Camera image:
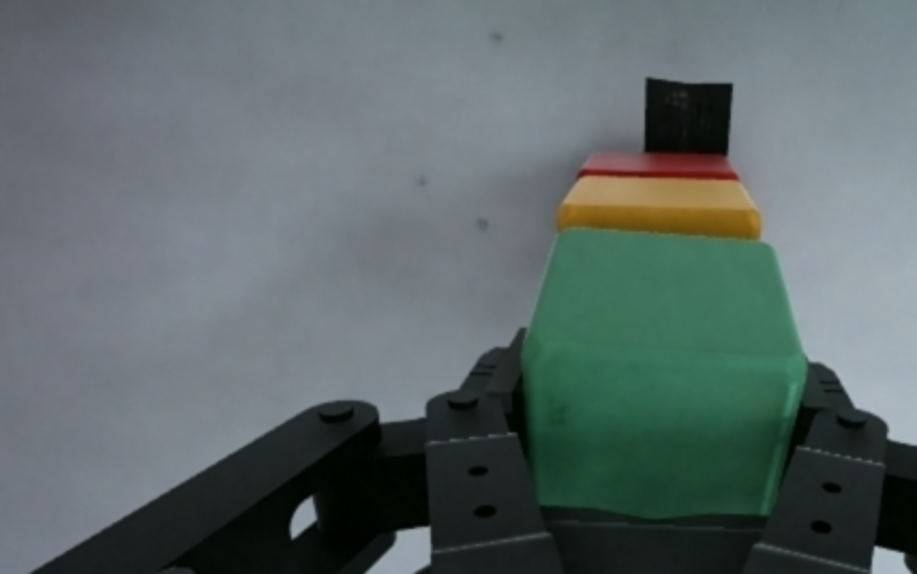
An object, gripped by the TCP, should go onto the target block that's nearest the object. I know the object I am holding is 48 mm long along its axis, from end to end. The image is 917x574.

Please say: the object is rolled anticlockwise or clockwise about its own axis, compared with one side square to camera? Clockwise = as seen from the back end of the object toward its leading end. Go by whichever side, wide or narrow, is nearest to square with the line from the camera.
clockwise
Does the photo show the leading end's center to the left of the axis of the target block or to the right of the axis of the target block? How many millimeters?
0.6 mm right
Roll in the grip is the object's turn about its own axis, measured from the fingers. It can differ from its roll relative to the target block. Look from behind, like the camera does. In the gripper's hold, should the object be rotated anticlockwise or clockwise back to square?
It should be rotated anticlockwise by 2 degrees.
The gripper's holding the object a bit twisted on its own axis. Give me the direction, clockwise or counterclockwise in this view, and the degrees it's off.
Clockwise, 2°
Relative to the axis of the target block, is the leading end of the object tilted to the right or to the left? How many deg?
0 degrees
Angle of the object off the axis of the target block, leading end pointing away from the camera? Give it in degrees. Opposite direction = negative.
-12
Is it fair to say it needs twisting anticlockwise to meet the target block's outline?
Yes
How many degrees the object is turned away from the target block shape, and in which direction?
3° clockwise
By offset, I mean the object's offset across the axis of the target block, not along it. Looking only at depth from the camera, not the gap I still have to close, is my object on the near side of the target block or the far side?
It's on the far side.
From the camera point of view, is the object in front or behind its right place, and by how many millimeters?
Behind, 2.0 mm
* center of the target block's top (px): (657, 309)
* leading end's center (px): (659, 325)
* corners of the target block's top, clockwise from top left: (556, 207), (762, 213), (746, 398), (564, 393)
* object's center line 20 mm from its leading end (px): (658, 374)
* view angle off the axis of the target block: 19 degrees
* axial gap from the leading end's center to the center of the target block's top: 5.9 mm
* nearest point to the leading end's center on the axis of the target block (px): (657, 317)
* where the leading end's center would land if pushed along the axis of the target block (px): (659, 316)
